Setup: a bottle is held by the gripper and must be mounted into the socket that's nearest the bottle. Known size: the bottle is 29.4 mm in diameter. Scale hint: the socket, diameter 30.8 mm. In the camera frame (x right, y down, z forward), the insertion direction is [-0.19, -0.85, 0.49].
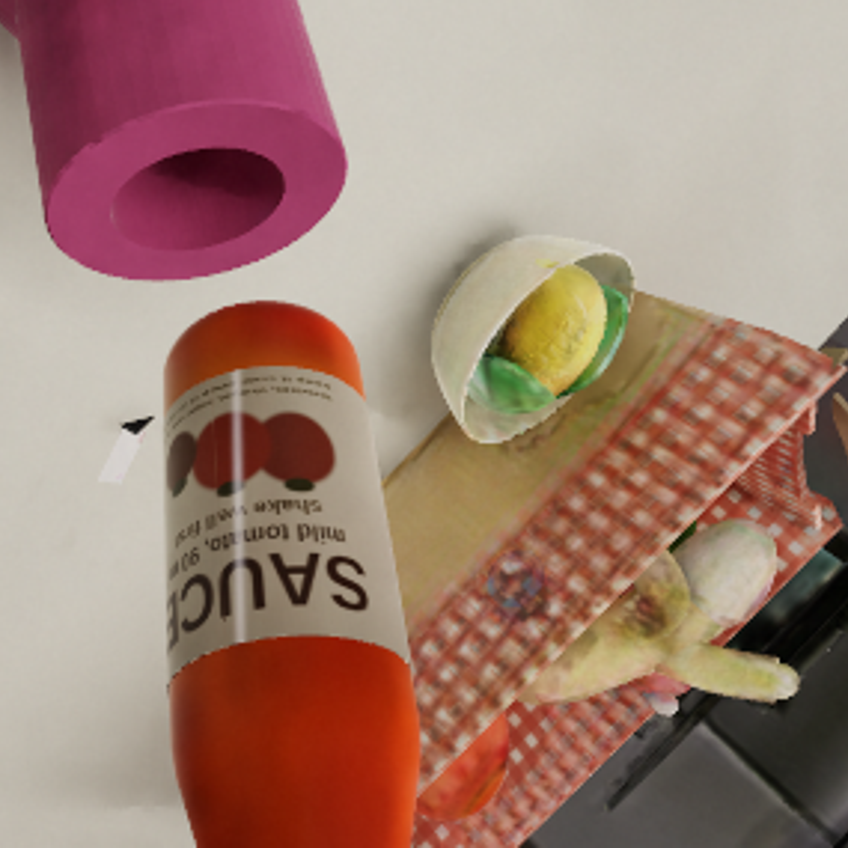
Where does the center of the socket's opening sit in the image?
[198, 202]
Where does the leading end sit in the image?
[258, 346]
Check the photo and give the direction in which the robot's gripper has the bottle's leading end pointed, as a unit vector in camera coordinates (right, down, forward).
[-0.04, -0.74, 0.67]
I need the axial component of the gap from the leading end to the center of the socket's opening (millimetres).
34.3 mm
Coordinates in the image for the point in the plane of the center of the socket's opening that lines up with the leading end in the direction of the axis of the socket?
[214, 164]
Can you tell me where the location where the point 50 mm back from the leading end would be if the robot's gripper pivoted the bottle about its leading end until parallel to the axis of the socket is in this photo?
[341, 691]
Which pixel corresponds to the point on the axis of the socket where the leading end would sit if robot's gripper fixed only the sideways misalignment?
[239, 379]
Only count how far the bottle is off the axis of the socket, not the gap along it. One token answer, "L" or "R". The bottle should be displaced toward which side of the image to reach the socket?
L
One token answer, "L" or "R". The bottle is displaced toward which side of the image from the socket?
R
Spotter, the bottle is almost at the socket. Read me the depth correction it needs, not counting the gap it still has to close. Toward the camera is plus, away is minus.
-10.2 mm
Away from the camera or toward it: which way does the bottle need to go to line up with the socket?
away
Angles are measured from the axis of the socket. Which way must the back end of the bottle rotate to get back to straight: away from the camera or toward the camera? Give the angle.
Away from the camera, 13.0°
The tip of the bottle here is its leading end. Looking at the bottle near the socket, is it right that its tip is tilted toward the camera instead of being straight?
No
